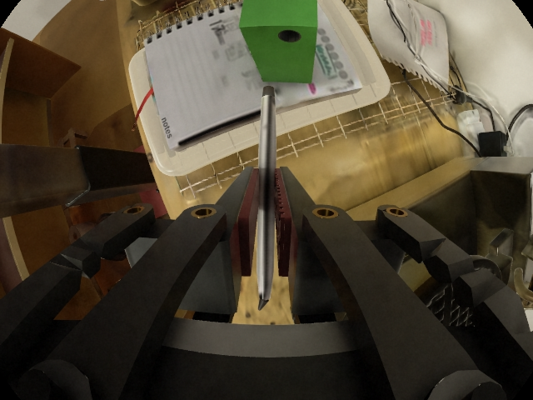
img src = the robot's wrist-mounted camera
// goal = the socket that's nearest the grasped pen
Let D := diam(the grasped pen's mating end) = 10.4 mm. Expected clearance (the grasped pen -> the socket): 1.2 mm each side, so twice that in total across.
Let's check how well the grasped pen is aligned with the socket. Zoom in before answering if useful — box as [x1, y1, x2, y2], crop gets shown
[180, 20, 340, 180]
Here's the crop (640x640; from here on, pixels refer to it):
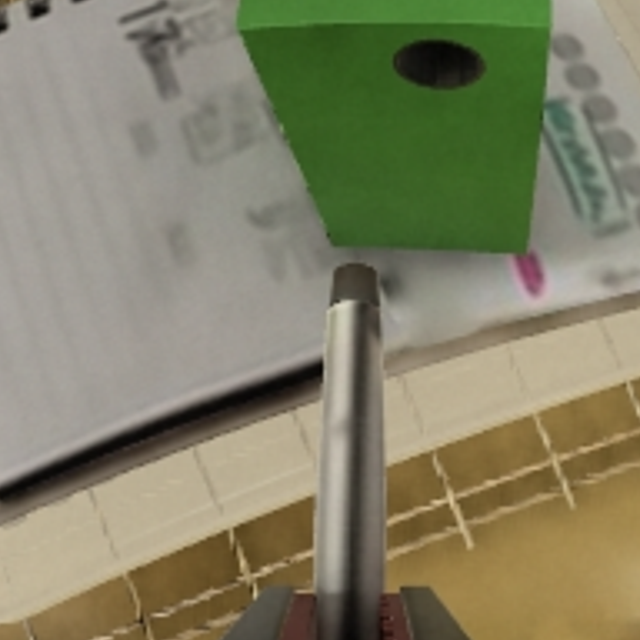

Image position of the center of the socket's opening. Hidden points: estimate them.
(439, 65)

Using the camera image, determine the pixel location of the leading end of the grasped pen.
(355, 270)

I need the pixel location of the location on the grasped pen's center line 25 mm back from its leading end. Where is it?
(353, 416)

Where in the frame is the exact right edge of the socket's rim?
(479, 69)

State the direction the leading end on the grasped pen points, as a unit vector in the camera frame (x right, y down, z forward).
[0.02, -1.00, -0.06]

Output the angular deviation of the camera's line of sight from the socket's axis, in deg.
53.8 degrees

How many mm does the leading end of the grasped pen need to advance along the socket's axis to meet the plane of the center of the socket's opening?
35.2 mm

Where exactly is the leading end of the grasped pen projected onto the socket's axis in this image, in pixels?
(428, 251)

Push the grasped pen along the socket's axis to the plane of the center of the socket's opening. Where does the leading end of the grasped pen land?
(371, 92)

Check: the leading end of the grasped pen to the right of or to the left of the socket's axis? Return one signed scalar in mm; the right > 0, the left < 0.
-10.7

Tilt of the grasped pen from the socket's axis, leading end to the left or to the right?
Left

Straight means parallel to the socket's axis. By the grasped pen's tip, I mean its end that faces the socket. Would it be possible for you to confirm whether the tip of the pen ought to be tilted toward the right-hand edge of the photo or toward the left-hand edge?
It ought to be tilted toward the right-hand edge.

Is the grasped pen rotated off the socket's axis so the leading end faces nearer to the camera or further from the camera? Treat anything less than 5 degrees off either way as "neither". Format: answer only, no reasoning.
neither

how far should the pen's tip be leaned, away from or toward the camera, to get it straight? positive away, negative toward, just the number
-3.8°

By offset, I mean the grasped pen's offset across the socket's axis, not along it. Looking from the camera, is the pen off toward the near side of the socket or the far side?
Far side

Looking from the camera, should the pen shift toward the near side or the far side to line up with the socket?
Near side
